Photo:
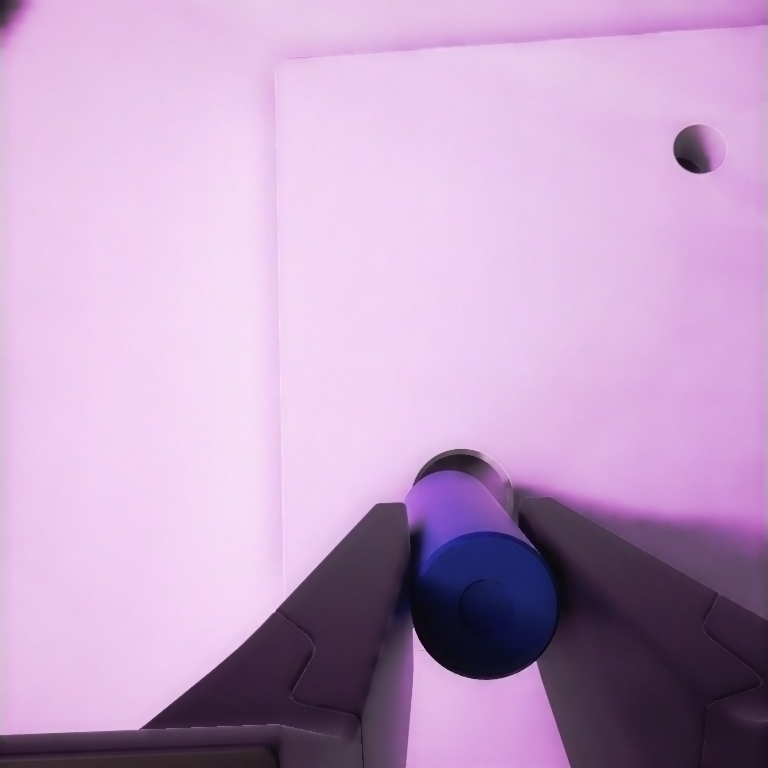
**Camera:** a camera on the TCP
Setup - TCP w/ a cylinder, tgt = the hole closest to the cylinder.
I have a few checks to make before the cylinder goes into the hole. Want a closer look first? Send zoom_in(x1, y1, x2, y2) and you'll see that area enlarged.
zoom_in(290, 370, 550, 630)
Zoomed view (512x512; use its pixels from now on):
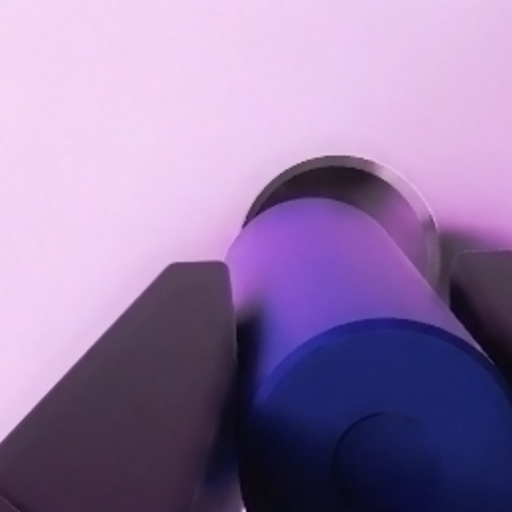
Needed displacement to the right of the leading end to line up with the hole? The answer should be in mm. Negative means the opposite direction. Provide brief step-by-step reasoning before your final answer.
Leading end at [312, 290], hole at [339, 255]
Gap along the axis ≈ 2.8 mm
Pushed straight in, it lands at [312, 290]
Its miss has a component of 27.3 px to the left
Scale that way ≈ 11.88 px/mm
Offset = 27.3 / 11.88 = 2.3 mm
Answer: 2.3
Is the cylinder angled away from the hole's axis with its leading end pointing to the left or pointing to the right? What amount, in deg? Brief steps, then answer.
Leading end at [312, 290]
30 mm back along its center line: [349, 379]
If it were straight, that would be at [315, 298]
The difference has a component of 33.3 px to the right
At about 15.6 px/mm, that's 33.3 / 15.6 = 2.1 mm
Its back end leans asin(2.1 / 30) = 4° that way, so its leading end points to the left
Answer: left, 4°
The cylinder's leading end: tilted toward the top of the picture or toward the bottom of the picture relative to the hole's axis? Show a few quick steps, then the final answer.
Leading end at [312, 290]
30 mm back along its center line: [349, 379]
If it were straight, that would be at [315, 298]
The difference has a component of 80.6 px toward the bottom of the picture
At about 15.81 px/mm, that's 80.6 / 15.81 = 5.1 mm
Its back end leans asin(5.1 / 30) = 10° that way, so its leading end points toward the top of the picture
Answer: up
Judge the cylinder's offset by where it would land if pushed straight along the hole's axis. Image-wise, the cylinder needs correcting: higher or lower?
Higher
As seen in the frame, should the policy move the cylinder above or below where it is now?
Above
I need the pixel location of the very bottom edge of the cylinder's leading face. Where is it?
[312, 384]
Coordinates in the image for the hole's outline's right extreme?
[440, 255]
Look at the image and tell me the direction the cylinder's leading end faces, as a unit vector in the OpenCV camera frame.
[0.00, -0.03, 1.00]
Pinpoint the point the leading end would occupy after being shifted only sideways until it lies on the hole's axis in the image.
[340, 255]
